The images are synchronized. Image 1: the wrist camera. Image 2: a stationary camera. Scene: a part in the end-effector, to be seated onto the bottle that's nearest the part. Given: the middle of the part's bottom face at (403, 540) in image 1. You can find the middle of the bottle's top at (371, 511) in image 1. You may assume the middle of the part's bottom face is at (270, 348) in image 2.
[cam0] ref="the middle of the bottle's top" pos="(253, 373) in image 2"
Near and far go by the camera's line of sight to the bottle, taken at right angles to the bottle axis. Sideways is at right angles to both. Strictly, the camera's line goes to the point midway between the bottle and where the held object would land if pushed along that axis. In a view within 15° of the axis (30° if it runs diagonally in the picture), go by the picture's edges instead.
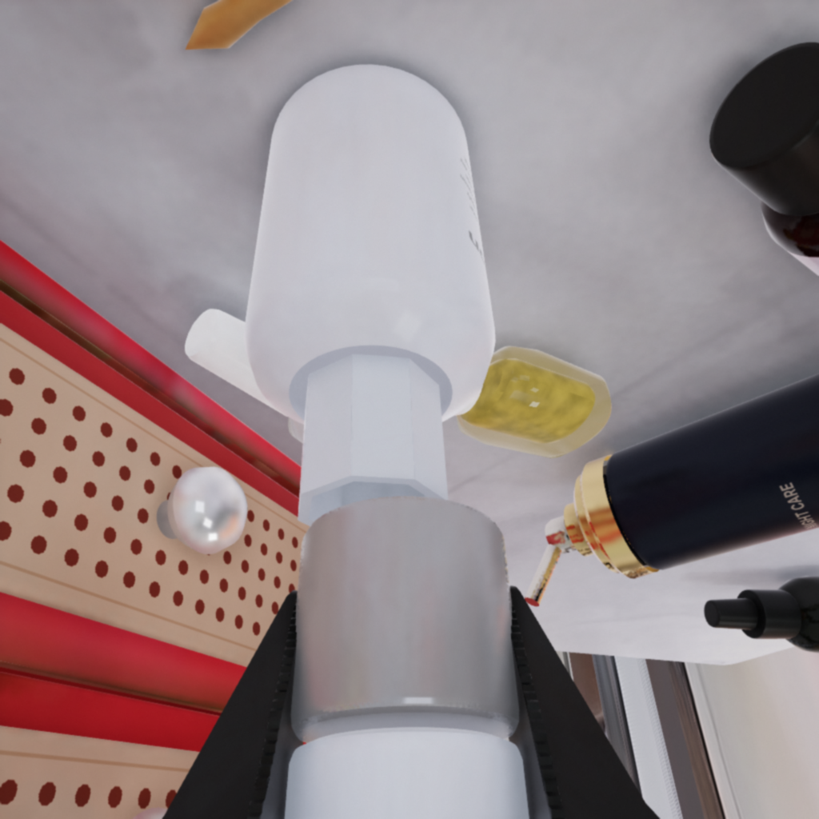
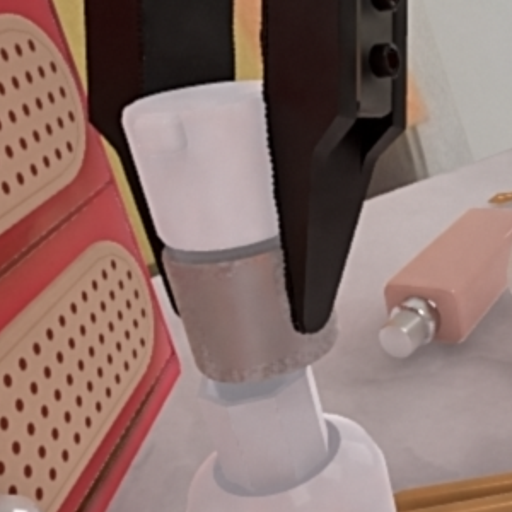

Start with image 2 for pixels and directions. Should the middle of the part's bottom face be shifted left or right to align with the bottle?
Left

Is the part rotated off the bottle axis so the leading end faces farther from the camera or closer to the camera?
Closer

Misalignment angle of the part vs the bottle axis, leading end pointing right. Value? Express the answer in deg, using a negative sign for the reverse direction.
-0.8
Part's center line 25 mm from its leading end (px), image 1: (406, 768)
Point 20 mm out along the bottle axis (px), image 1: (372, 672)
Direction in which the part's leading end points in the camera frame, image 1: [-0.02, -0.80, 0.60]
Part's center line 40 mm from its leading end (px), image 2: (211, 125)
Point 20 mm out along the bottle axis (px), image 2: (224, 275)
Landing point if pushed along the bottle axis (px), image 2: (277, 371)
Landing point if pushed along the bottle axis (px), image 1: (402, 504)

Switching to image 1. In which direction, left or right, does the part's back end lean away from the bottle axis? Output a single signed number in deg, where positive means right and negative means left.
-1.2
